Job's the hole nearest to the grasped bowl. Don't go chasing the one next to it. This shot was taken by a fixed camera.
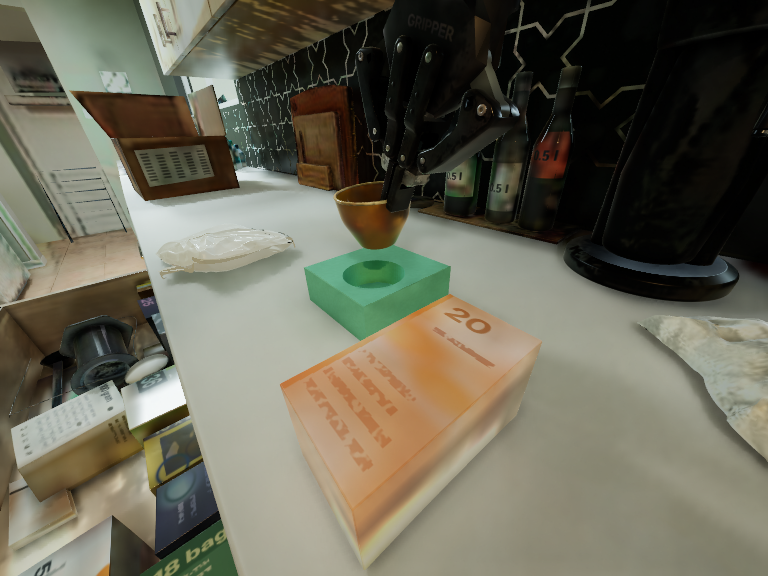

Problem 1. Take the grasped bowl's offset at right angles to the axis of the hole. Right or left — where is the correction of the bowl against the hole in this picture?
Left
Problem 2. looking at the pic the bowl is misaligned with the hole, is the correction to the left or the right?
to the left
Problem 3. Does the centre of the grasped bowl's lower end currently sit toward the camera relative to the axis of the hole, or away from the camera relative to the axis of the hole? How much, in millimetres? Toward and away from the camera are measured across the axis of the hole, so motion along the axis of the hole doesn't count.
Can't tell exactly from this view: somewhere between 7 mm toward and 3 mm away. A closer look or another angle would help.
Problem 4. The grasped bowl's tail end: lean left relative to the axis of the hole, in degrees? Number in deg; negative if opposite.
4
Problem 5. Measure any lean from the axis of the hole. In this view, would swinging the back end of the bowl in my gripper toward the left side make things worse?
Yes
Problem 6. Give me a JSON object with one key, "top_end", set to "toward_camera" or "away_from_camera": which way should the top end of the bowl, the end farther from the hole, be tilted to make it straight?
{"top_end": "away_from_camera"}
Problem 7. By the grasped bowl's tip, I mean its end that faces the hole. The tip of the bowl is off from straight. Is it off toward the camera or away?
away
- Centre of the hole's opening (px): (373, 273)
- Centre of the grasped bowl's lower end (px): (378, 242)
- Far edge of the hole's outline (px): (373, 260)
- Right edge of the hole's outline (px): (405, 271)
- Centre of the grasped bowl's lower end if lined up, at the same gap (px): (372, 243)
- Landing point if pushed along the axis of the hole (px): (379, 272)
